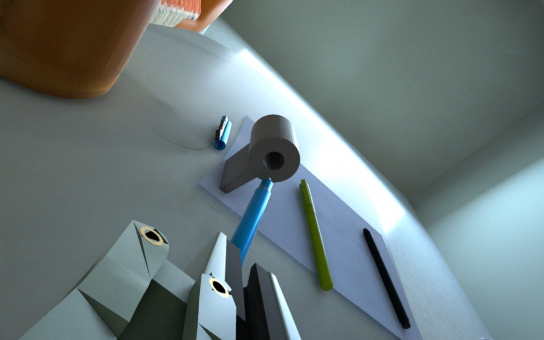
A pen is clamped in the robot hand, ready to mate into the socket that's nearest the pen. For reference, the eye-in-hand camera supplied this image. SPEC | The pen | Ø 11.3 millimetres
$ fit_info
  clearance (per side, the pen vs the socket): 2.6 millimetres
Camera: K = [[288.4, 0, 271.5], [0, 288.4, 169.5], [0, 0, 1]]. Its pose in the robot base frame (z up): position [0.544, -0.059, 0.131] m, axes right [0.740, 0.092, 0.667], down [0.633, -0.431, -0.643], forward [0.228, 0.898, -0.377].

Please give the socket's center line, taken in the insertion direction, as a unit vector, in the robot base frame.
[-0.14, 0.99, 0.00]
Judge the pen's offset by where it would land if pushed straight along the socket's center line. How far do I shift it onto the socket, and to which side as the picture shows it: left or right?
4 mm to the right
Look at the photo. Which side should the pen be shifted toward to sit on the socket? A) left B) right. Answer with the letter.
B
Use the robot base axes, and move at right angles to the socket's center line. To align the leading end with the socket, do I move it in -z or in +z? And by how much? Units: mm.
+z, 9 mm
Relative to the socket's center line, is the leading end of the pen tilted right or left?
Right
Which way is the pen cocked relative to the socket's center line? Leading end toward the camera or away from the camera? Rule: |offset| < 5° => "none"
Away
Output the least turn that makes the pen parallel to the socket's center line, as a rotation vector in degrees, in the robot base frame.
[-3, 0, 13]
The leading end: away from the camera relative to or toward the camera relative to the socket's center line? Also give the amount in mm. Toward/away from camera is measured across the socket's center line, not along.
Away, 9 mm
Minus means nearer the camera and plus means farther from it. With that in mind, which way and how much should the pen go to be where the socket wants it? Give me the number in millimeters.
-9 mm
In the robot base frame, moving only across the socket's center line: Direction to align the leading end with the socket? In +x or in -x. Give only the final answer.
-x
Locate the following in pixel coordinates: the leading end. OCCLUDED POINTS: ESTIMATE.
(269, 178)
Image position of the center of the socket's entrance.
(274, 161)
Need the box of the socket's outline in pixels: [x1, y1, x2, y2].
[263, 151, 284, 170]
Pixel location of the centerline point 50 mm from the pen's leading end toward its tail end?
(253, 215)
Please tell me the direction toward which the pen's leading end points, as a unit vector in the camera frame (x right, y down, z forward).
[0.19, -0.42, 0.89]
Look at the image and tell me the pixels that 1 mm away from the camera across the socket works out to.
1.1
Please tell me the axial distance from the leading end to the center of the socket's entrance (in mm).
11 mm
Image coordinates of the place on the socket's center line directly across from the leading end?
(274, 168)
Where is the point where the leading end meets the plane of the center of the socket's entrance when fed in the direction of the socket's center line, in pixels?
(269, 170)
